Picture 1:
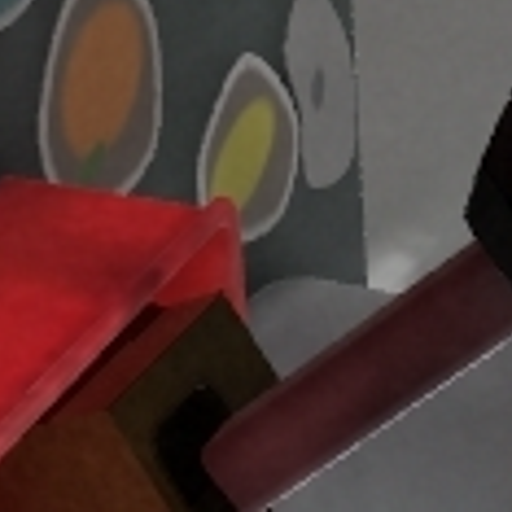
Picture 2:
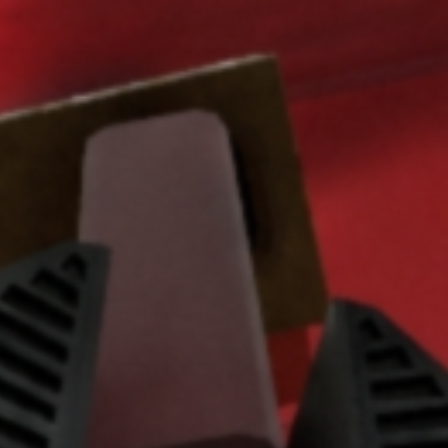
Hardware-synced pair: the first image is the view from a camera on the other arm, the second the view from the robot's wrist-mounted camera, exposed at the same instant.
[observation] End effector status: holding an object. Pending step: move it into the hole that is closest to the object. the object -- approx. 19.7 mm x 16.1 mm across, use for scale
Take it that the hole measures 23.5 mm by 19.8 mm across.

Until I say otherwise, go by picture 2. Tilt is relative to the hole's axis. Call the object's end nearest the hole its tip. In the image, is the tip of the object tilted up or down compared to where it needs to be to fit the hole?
up

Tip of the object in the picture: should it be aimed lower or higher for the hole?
lower

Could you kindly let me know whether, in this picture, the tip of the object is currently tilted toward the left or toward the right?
The tip is tilted toward the right.

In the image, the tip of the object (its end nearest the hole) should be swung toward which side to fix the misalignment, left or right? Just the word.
left

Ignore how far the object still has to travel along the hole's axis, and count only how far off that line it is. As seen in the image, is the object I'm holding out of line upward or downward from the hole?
upward

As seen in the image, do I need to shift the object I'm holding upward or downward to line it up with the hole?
downward

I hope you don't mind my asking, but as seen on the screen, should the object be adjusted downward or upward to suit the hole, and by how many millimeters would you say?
Downward, 5.4 mm

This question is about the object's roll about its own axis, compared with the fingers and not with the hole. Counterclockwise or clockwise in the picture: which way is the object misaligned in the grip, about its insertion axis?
counterclockwise

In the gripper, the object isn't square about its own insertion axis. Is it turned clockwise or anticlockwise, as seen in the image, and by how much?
anticlockwise, 24°

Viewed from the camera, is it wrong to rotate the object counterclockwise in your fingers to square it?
Yes

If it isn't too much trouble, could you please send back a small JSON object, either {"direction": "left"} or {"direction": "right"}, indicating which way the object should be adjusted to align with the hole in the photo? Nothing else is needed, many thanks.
{"direction": "right"}
